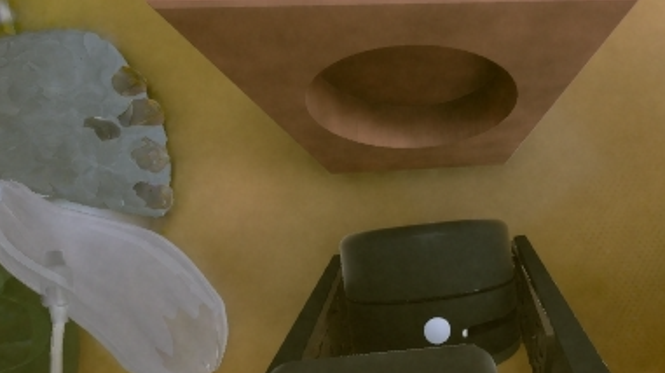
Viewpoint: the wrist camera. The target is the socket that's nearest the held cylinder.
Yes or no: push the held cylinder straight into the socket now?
No. Swing the held cylinder's back end 2.4° left and 4.2° to the near side, pivoting on its leading end. Move the held cylinder 20.2 mm to the near side. Then guide it straight in.
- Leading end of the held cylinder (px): (424, 226)
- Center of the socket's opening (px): (415, 112)
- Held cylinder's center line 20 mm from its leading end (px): (431, 285)
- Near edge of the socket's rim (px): (409, 44)
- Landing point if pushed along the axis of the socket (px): (418, 139)
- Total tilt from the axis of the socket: 4.8°
